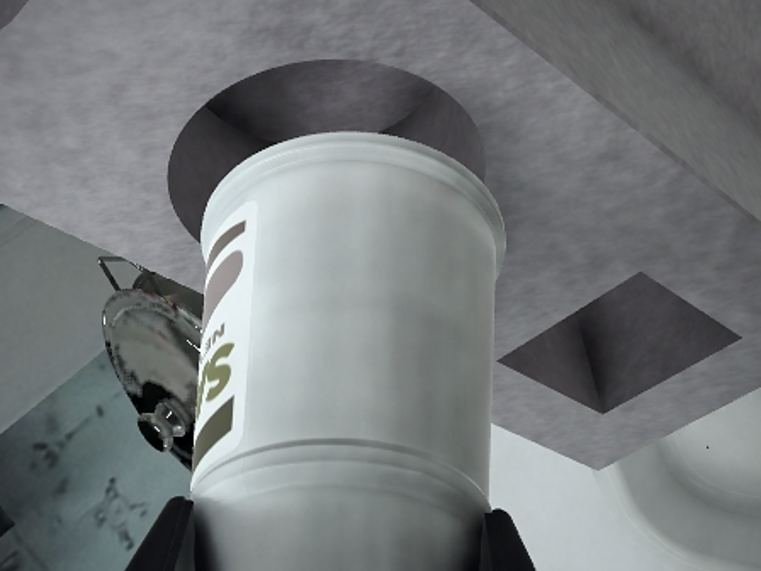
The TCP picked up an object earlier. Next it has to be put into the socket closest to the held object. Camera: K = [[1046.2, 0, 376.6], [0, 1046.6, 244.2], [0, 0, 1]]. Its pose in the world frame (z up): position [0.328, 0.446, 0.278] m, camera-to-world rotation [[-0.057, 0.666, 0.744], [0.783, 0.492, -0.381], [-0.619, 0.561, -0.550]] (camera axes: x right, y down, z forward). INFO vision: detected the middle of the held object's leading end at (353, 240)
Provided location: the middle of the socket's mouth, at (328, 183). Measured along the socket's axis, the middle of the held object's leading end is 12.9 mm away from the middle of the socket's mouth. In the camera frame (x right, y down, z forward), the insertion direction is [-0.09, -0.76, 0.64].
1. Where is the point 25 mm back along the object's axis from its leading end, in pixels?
(348, 378)
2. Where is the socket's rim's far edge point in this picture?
(338, 281)
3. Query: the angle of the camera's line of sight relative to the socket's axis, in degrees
46
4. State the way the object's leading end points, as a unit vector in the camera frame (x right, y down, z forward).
[0.01, -0.75, 0.66]
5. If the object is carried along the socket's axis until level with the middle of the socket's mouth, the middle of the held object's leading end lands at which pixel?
(347, 179)
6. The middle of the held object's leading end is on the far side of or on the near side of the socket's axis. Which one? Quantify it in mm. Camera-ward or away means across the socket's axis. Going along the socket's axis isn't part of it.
0.5 mm to the near side
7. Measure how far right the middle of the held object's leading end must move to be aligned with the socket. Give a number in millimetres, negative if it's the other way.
-3.1
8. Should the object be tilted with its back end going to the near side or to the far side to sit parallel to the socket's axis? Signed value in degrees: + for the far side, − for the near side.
1
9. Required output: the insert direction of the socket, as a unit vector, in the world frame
[-0.02, -0.69, -0.72]
